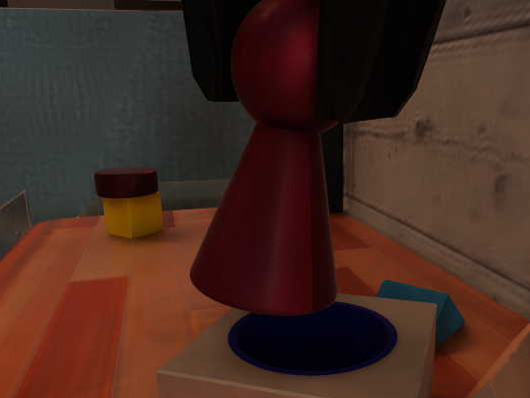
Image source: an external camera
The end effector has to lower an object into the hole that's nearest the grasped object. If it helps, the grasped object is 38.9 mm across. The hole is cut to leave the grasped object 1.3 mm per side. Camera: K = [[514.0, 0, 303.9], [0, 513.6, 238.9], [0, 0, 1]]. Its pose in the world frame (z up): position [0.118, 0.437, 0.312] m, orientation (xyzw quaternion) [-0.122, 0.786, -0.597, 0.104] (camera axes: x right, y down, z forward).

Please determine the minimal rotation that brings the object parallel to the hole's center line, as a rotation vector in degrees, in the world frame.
[-3, 10, 0]
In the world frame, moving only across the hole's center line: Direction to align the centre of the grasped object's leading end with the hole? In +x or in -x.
-x
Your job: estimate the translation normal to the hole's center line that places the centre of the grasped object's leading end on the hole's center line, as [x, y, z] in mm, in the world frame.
[-11.8, -4.6, 0.0]
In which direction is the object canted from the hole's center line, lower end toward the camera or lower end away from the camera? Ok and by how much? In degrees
1 degree away
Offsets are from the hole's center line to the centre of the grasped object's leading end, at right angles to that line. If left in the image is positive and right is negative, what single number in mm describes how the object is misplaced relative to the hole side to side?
+12.6 mm
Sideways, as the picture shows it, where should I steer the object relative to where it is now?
Further right
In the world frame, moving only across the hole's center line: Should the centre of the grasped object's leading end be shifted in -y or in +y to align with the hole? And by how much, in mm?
4.6 mm -y
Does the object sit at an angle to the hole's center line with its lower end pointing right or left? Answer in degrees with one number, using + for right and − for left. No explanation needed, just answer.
-11
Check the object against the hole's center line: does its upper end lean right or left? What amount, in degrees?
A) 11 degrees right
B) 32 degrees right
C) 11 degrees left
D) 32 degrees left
A
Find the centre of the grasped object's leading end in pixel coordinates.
(263, 284)
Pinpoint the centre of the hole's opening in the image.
(312, 331)
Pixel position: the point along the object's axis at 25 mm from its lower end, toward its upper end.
(278, 193)
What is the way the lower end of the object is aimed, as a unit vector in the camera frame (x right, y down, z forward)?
[-0.17, 0.95, 0.27]
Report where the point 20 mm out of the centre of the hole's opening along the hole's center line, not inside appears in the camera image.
(311, 262)
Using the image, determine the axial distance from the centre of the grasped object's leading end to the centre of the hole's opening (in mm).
14.2
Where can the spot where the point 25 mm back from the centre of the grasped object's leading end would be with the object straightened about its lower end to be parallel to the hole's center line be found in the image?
(260, 191)
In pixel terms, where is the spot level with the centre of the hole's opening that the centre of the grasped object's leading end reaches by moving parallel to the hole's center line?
(265, 333)
